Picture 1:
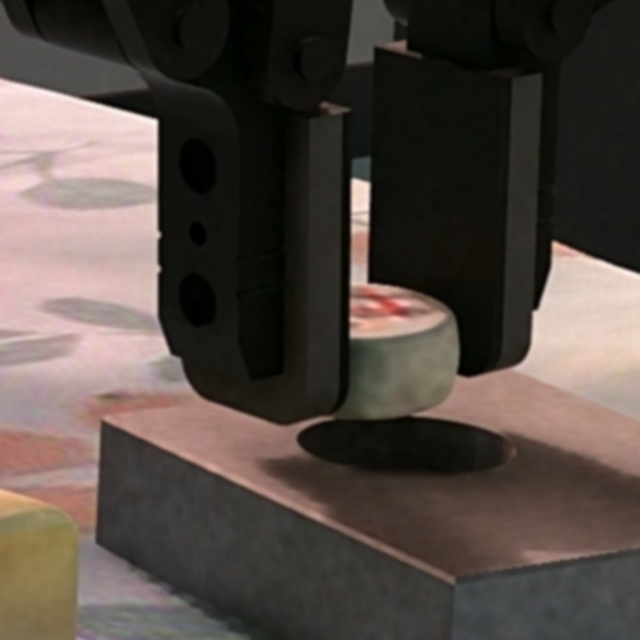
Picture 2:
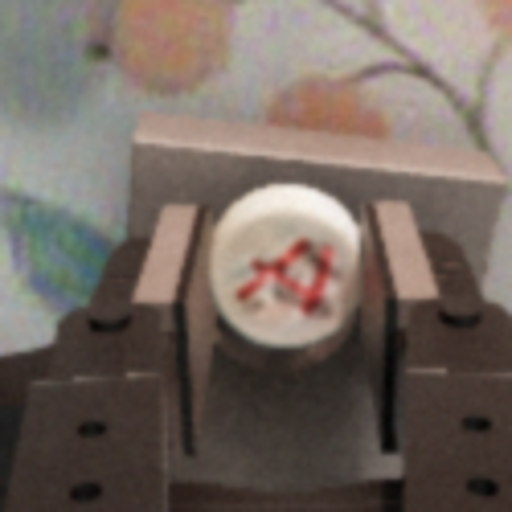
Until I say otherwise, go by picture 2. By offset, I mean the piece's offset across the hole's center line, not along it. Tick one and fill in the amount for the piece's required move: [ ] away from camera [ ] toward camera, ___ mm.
Away from camera, 10 mm
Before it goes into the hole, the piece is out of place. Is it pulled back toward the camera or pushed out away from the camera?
Pulled back
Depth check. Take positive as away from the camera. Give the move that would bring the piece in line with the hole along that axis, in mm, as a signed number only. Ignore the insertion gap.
+10
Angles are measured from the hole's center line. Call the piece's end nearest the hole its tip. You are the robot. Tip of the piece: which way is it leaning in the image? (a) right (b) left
a
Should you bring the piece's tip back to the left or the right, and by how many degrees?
The left, 3°
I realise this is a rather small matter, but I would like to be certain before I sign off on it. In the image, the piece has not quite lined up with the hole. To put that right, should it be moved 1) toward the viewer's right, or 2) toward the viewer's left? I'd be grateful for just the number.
2
